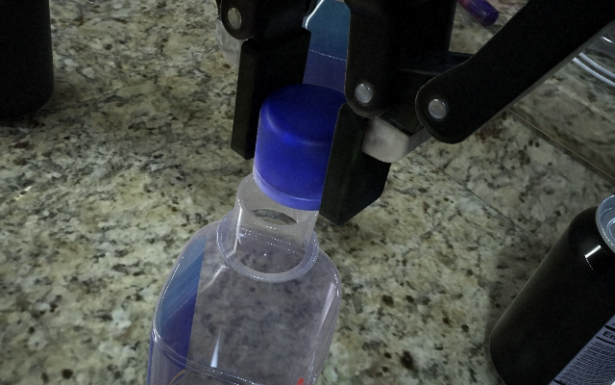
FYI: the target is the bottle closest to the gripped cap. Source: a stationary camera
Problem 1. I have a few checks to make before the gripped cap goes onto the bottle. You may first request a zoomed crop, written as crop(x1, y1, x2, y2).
crop(200, 40, 430, 270)
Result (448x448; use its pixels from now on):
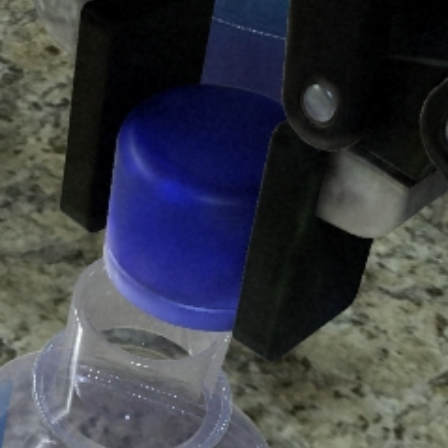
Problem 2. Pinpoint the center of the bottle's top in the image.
x=154, y=307
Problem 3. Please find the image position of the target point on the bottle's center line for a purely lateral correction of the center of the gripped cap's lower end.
x=163, y=271
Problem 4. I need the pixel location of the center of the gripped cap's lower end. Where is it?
x=204, y=261
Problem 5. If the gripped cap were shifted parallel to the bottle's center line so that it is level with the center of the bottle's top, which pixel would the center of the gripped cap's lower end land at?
x=194, y=297
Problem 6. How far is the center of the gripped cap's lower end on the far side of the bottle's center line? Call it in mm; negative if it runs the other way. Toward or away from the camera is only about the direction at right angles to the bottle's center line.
+4.5
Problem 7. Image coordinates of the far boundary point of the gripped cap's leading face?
x=220, y=201
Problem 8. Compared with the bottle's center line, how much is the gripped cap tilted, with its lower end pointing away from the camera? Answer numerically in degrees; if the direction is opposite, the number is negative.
-1
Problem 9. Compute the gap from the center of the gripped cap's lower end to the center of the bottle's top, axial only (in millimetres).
7.7 mm
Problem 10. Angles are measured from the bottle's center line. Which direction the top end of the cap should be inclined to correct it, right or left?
It should be inclined to the right.
